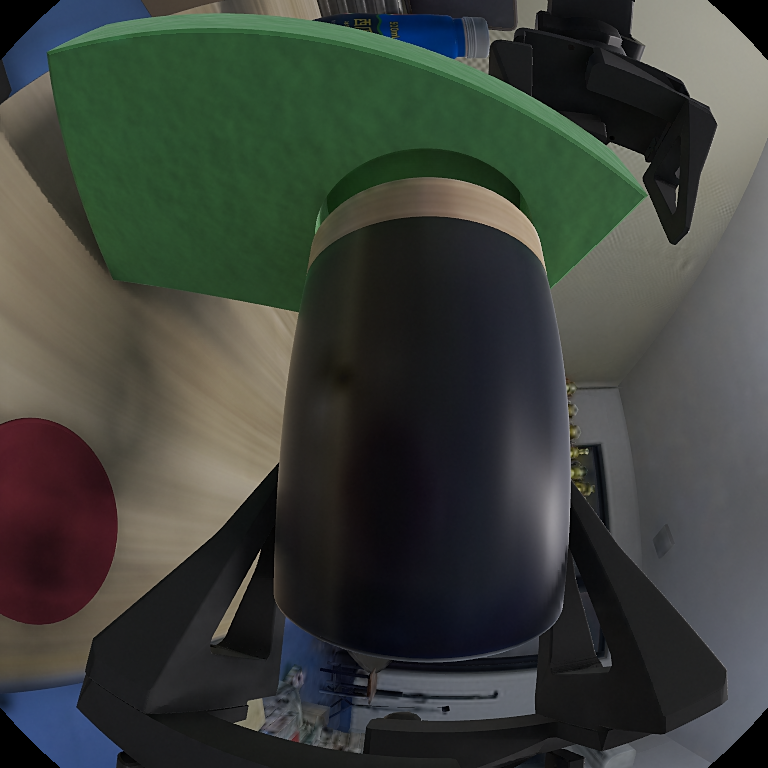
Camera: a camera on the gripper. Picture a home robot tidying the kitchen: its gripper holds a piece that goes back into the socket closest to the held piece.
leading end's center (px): [425, 260]
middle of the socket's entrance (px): [424, 248]
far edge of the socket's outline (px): [425, 314]
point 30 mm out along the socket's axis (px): [425, 312]
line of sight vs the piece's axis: 53.5 degrees
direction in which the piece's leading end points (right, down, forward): [0.05, -0.96, 0.27]
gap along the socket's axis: 10.0 mm
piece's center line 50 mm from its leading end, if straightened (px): [425, 396]
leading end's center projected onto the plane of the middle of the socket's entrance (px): [425, 241]
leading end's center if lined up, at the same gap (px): [424, 267]

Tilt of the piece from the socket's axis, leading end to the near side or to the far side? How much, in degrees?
near side, 9.7 degrees

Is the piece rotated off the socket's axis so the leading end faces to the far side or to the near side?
near side

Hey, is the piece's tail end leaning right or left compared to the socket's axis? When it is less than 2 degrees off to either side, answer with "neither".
neither
